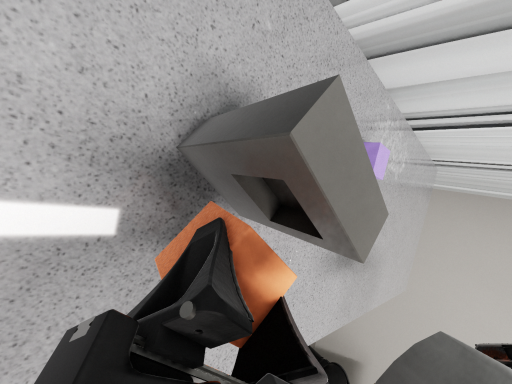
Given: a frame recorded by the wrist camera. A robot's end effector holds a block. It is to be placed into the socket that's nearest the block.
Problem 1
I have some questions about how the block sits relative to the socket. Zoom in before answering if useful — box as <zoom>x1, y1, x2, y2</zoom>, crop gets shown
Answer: <zoom>180, 120, 380, 320</zoom>
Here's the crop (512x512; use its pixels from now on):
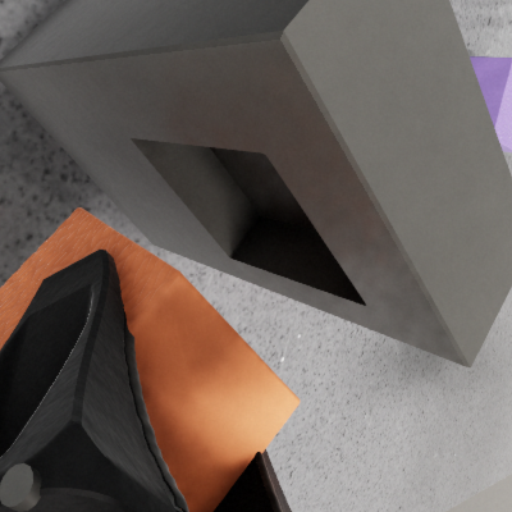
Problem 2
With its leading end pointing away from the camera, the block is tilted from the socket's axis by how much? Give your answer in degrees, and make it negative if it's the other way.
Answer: -5
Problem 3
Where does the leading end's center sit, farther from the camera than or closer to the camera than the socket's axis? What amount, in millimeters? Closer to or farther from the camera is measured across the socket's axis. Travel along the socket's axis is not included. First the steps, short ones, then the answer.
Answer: Leading end at (185, 298), socket at (243, 218)
Gap along the axis ≈ 30.8 mm
Pushed straight in, it lands at (244, 218)
Its miss has a component of 0.2 px closer to the camera
Scale that way ≈ 1.1 px/mm
Offset = 0.2 / 1.1 = 0.2 mm
=> closer, 0.2 mm
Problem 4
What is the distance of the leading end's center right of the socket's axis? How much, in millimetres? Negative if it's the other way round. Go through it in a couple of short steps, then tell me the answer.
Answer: Leading end at (185, 298), socket at (243, 218)
Gap along the axis ≈ 30.8 mm
Pushed straight in, it lands at (244, 218)
Its miss has a component of 1.3 px right
Scale that way ≈ 3.23 px/mm
Offset = 1.3 / 3.23 = 0.4 mm
=> 0.4
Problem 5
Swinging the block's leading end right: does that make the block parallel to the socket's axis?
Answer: no
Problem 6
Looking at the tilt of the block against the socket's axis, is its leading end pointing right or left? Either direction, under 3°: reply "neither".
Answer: right
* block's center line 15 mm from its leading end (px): (150, 338)
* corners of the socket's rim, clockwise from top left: (129, 138), (265, 153), (367, 306), (229, 258)
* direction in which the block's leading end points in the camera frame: [0.65, -0.72, 0.25]
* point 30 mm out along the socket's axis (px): (185, 295)
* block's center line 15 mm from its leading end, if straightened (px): (153, 340)
